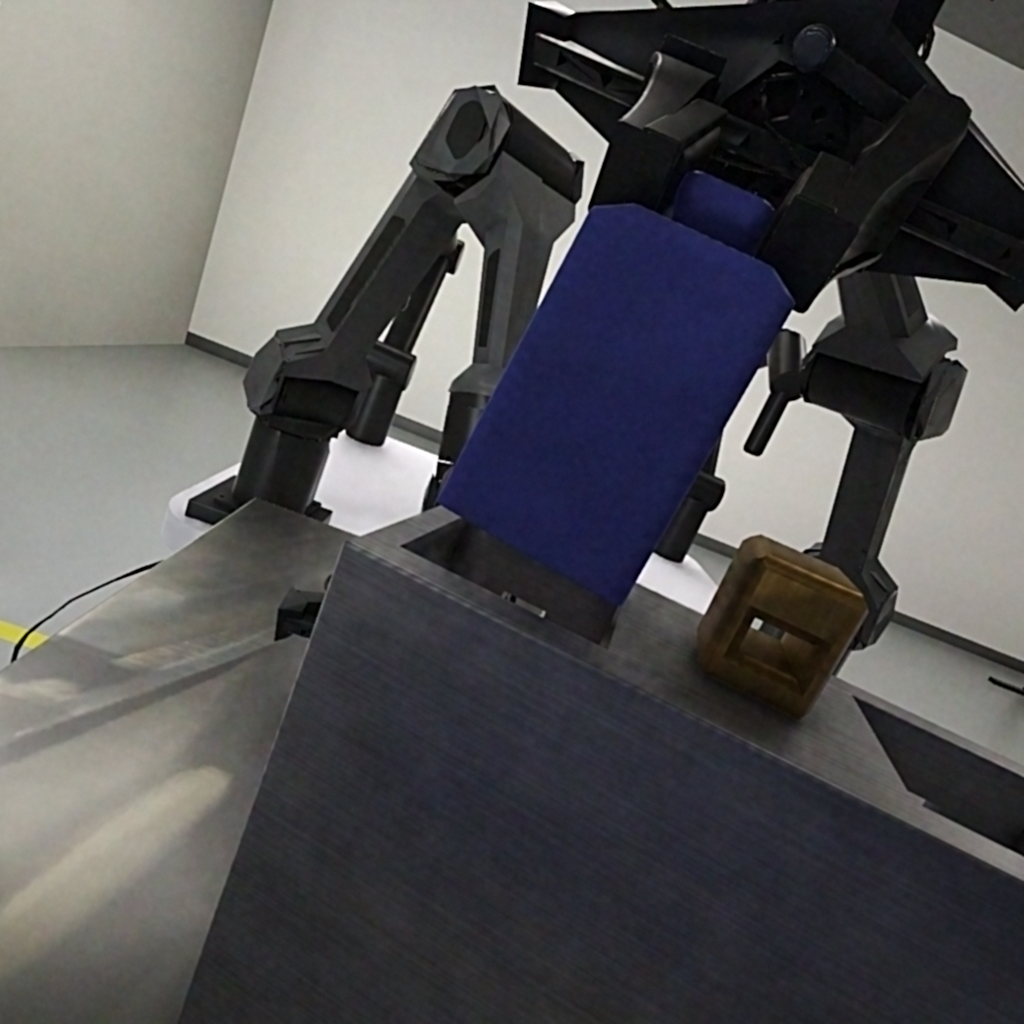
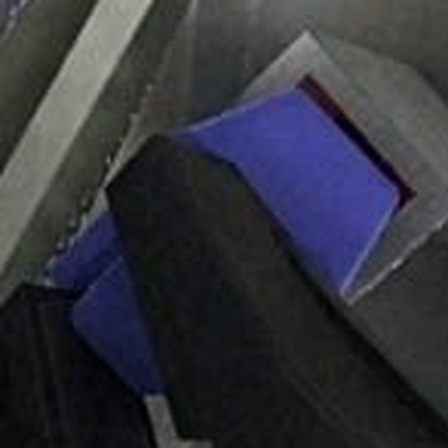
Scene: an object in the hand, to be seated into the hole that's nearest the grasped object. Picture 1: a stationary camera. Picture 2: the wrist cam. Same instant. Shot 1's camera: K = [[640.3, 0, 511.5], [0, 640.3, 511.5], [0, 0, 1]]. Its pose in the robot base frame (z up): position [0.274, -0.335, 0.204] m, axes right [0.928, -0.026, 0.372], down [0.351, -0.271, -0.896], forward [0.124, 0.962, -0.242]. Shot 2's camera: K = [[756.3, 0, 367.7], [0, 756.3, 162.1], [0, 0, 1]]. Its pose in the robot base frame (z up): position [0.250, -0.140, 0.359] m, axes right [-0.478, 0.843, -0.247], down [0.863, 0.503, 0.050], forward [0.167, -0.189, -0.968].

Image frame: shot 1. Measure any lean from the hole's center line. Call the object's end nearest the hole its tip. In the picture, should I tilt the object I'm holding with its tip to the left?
No

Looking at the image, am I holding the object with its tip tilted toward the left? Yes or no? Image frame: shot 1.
Yes

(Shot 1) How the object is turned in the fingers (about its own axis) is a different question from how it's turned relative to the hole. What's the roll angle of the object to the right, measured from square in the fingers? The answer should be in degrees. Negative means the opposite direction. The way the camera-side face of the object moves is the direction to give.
-1

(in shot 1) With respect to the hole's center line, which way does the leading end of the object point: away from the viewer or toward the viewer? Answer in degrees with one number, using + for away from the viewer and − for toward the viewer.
-8

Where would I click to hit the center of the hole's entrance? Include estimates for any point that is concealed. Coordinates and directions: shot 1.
(527, 569)

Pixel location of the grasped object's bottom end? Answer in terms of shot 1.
(539, 546)

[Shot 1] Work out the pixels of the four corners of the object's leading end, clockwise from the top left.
(430, 500), (479, 500), (624, 582), (621, 610)

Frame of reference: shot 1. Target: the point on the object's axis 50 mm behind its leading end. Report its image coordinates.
(644, 355)

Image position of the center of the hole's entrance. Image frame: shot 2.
(301, 189)

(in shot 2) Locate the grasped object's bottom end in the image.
(294, 193)

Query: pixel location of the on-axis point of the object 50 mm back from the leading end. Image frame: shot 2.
(224, 253)

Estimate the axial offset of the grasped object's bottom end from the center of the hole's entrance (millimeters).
6.4 mm

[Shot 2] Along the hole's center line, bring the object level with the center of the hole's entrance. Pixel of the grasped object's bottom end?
(301, 191)

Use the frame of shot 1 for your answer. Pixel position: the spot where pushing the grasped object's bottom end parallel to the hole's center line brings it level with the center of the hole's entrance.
(528, 570)
